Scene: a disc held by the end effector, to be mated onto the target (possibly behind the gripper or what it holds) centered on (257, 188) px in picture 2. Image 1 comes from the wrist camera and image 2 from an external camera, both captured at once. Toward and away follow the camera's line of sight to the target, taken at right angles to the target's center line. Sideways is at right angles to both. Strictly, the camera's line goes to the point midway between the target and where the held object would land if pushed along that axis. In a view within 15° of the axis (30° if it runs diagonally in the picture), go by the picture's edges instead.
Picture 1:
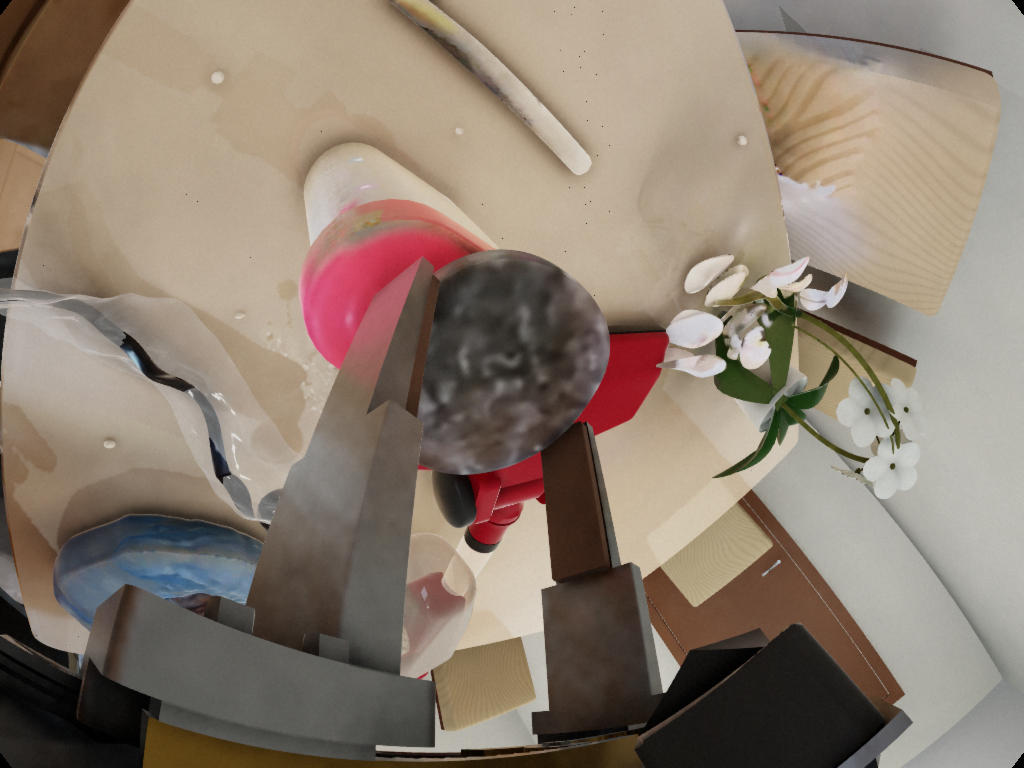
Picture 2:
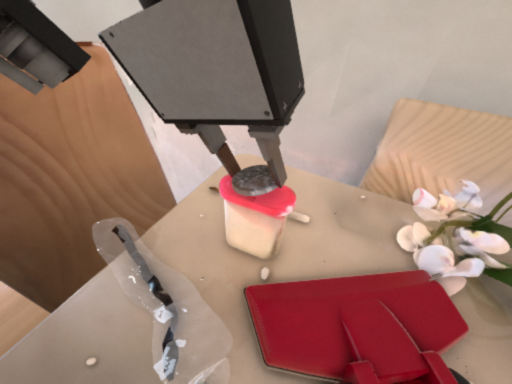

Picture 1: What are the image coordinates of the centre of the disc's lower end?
(490, 368)
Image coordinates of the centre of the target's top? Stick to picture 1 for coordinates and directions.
(474, 345)
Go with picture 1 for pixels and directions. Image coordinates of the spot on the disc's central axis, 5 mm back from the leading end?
(495, 377)
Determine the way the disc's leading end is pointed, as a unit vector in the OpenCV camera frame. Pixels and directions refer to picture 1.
[-0.31, -0.51, 0.80]
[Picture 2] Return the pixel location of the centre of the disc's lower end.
(258, 181)
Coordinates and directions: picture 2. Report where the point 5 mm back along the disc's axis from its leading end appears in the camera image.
(257, 178)
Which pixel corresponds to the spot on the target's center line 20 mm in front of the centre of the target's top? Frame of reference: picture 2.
(258, 175)
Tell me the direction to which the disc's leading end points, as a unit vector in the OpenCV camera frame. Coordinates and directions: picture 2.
[0.15, 0.84, 0.52]
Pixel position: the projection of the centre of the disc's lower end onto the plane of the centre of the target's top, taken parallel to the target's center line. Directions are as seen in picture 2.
(257, 188)
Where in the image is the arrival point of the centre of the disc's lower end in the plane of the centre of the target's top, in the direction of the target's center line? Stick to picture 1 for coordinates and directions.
(475, 345)
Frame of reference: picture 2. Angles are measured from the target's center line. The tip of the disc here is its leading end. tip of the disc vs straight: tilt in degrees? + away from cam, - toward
-8°
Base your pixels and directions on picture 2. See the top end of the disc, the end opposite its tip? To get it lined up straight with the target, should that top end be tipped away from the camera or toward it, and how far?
Toward the camera, 8 degrees.
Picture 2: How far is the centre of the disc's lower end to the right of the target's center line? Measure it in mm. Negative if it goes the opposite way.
0
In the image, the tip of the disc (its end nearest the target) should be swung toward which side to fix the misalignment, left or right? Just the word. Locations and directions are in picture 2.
left
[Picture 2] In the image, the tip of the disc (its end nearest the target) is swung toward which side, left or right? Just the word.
right
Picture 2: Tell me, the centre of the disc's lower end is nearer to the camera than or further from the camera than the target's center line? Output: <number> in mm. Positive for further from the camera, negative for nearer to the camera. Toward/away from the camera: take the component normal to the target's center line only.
0
